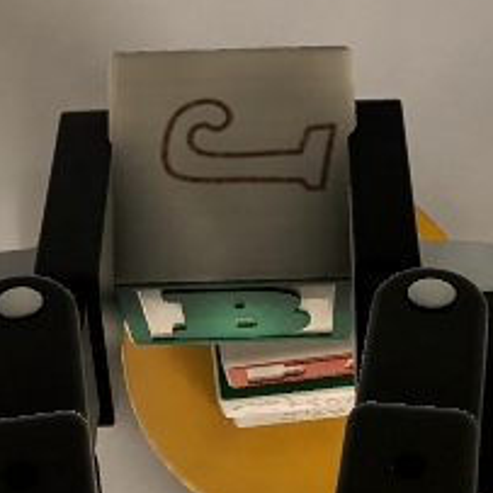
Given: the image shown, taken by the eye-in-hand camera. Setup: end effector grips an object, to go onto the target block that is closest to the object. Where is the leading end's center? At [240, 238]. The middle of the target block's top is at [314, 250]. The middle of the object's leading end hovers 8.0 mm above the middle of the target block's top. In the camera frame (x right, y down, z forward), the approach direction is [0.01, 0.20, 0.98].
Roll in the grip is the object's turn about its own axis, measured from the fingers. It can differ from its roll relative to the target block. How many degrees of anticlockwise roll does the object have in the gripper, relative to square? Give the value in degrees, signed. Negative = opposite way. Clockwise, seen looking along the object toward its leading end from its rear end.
0
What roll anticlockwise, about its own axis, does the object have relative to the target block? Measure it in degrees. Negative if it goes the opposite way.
-6
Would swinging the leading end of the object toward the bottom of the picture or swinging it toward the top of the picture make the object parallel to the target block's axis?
up
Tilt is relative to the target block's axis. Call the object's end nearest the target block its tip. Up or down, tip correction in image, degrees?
Up 8°
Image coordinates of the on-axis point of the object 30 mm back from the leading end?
[232, 160]
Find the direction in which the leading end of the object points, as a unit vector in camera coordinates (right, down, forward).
[0.02, 0.33, 0.94]
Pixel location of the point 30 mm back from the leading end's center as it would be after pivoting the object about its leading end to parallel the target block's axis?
[234, 192]
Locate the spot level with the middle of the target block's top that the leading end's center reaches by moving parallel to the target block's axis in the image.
[242, 248]
